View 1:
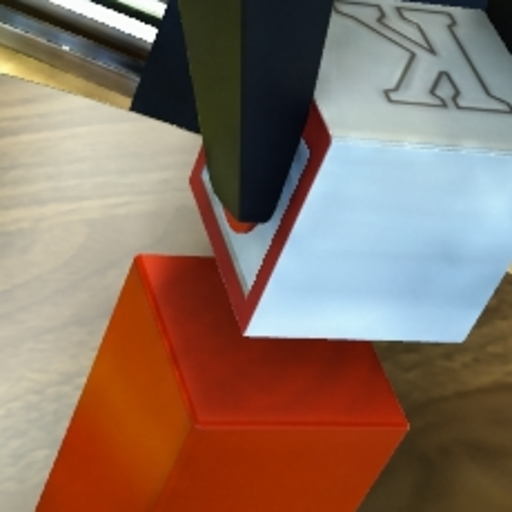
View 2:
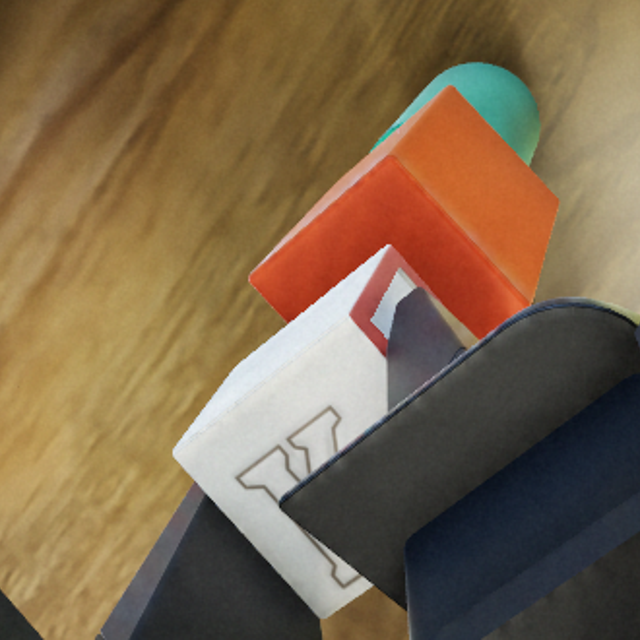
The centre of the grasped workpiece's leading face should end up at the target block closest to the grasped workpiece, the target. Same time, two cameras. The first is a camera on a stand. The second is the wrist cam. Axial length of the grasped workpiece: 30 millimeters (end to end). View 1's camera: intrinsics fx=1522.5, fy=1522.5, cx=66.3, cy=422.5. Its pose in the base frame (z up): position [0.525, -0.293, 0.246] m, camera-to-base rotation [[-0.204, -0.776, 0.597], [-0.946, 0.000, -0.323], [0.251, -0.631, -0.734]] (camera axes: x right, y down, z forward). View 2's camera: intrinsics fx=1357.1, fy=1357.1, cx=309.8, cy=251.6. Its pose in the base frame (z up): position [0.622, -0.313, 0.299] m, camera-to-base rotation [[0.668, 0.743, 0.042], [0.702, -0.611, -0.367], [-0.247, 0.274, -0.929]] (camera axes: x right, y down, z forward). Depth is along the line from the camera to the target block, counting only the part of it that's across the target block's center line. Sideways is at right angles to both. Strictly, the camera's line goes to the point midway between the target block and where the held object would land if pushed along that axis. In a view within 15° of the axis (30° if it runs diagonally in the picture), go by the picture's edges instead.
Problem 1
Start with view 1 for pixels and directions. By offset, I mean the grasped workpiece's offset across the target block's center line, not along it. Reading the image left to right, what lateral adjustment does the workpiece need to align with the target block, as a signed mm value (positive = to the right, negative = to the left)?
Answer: -1.1 mm

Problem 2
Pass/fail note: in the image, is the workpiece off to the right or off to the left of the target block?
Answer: Off to the right

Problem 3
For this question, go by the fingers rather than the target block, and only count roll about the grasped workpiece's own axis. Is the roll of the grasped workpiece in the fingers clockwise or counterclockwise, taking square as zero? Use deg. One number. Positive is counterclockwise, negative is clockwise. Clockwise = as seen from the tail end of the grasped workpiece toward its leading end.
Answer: -1.1

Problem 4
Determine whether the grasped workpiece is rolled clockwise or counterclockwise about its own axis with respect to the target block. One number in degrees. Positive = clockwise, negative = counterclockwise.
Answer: 1.5

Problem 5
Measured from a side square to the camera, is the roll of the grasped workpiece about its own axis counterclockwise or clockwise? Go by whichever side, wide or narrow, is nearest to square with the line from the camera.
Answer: counterclockwise

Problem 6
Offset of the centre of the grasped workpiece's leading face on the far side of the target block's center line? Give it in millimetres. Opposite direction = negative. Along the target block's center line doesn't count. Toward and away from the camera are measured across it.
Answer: 11.1

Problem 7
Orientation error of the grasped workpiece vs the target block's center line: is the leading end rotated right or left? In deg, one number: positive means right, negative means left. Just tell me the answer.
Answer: 1.4

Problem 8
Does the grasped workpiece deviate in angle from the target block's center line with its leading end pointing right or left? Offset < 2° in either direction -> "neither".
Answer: neither
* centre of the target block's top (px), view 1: x=272, y=336
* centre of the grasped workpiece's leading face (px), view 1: x=321, y=261
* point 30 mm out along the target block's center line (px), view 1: x=366, y=154
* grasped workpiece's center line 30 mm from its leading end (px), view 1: x=415, y=69
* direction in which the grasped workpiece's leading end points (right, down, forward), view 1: [-0.23, 0.65, 0.73]
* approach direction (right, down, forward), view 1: [-0.25, 0.63, 0.73]
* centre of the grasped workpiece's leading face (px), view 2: x=377, y=381
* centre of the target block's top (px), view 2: x=384, y=294
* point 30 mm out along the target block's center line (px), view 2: x=335, y=369
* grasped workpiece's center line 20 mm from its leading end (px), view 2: x=349, y=440
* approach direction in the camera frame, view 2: [0.25, -0.27, 0.93]
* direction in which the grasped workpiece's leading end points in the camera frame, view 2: [0.22, -0.28, 0.93]
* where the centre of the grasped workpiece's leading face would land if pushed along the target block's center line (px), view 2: x=384, y=368
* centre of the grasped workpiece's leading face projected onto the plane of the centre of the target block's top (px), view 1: x=306, y=290

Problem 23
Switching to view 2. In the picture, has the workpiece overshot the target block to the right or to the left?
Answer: It has overshot to the right.

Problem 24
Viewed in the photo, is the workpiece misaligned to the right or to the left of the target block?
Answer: Right
